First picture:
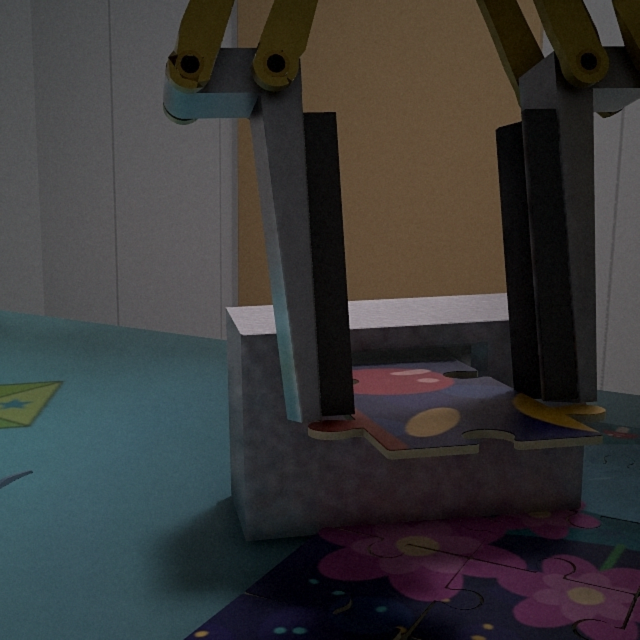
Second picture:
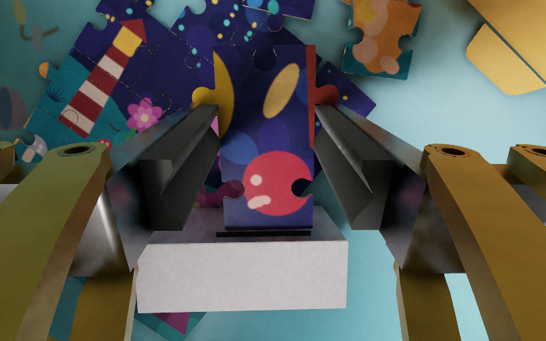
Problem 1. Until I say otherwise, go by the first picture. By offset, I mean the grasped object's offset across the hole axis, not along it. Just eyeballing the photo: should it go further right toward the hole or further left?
It should go further right.
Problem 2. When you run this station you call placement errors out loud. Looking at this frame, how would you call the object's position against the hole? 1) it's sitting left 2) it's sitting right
1
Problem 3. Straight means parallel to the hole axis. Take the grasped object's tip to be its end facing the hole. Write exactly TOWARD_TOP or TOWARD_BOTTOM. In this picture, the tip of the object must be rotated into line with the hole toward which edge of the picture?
TOWARD_TOP
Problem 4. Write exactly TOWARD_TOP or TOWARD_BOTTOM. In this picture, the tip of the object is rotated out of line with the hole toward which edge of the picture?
TOWARD_BOTTOM
